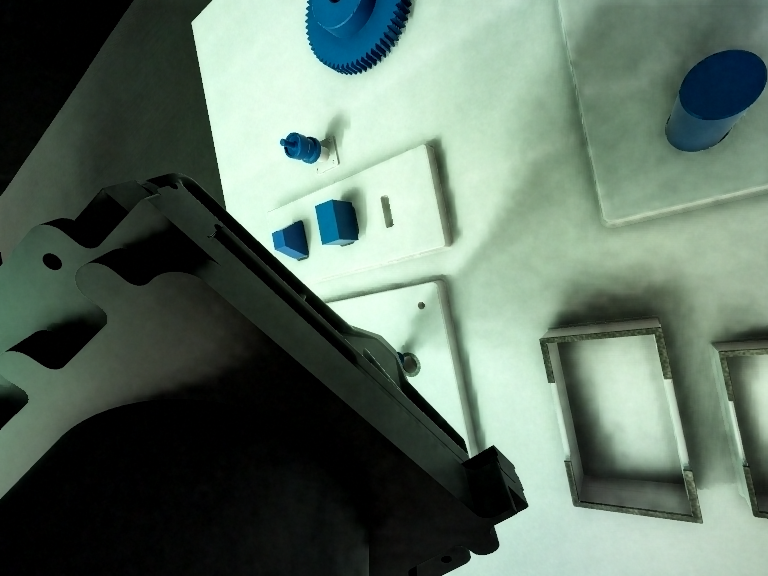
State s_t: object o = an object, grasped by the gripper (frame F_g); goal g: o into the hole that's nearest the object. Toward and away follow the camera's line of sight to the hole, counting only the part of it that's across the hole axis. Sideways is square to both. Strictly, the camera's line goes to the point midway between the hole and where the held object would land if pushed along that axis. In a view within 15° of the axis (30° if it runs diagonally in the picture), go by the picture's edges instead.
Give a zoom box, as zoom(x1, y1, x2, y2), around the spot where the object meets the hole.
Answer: zoom(340, 310, 440, 410)
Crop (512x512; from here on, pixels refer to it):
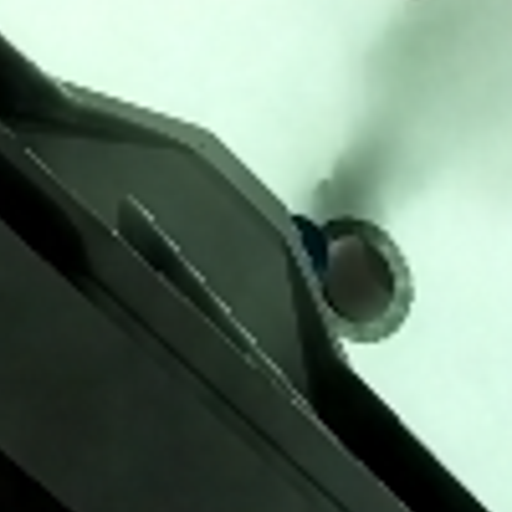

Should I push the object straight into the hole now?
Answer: Not yet. Tilt the object's back end 10 deg toward the bottom of the picture and 12 deg to the far side, pivoting on its leading end. Move the object 5 mm toward the bottom of the picture and 3 mm to the near side. Then guide it straight in.
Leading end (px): [291, 254]
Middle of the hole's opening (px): [355, 280]
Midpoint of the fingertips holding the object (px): [169, 218]
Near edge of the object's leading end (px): [326, 238]
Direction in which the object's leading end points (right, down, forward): [0.44, 0.17, 0.88]
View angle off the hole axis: 33 deg
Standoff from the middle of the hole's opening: 4 mm
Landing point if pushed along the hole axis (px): [313, 243]
